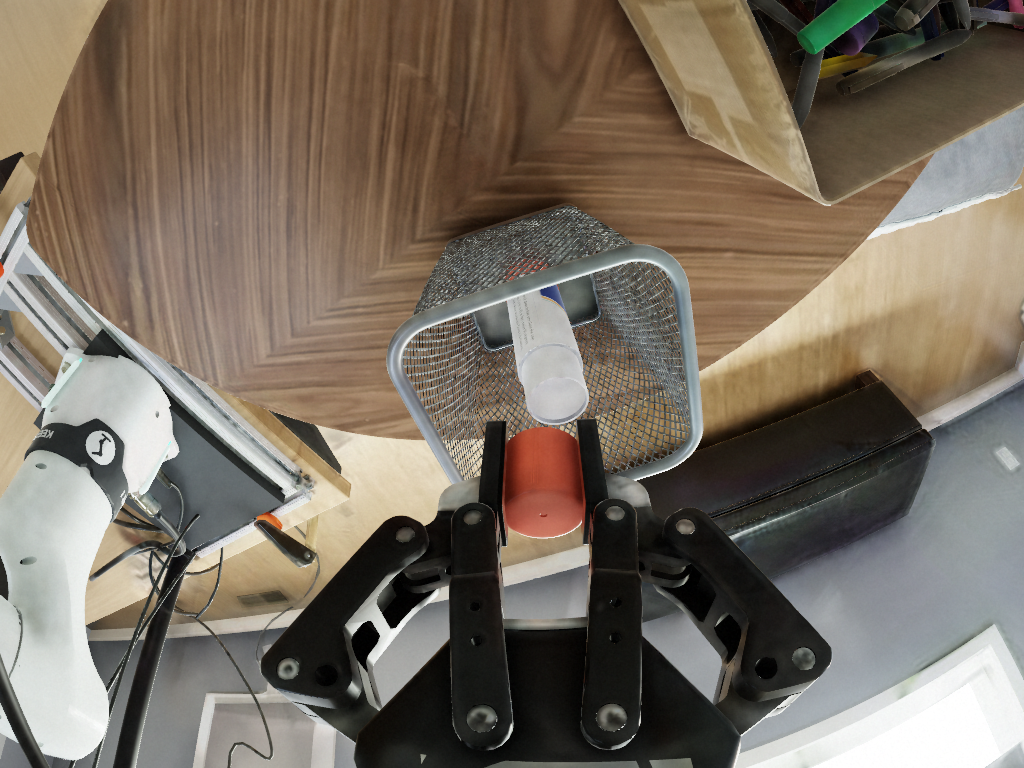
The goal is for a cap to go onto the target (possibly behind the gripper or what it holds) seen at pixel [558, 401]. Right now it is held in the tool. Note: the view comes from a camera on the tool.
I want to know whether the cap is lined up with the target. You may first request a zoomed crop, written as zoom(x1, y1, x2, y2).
zoom(420, 330, 670, 580)
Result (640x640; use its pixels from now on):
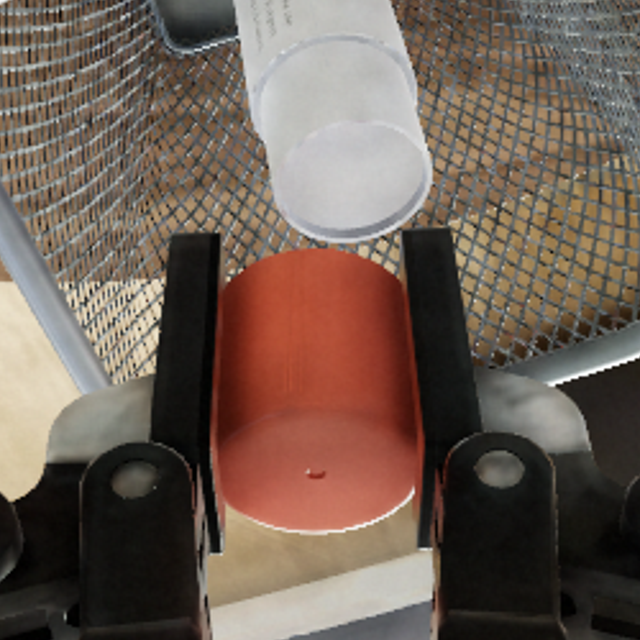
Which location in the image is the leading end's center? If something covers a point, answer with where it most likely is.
(314, 320)
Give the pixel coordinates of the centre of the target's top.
(353, 183)
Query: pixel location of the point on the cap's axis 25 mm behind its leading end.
(316, 468)
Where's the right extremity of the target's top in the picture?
(432, 166)
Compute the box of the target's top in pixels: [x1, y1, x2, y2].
[273, 119, 432, 242]
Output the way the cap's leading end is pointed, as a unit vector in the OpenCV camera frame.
[0.03, -0.62, 0.79]
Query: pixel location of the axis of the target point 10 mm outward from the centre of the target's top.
(364, 230)
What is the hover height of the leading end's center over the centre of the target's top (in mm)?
20 mm
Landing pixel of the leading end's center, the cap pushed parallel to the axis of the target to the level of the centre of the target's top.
(296, 219)
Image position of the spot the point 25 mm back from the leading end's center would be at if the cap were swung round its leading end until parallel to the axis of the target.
(340, 467)
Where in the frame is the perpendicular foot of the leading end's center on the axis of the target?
(376, 283)
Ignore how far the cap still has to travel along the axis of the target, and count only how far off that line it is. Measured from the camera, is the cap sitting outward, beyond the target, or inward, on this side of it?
Outward
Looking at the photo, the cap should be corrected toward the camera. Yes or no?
Yes
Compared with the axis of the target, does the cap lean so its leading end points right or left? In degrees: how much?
right, 6°
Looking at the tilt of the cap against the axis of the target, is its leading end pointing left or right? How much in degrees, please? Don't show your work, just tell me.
right, 6°
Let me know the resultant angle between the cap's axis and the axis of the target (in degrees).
7°
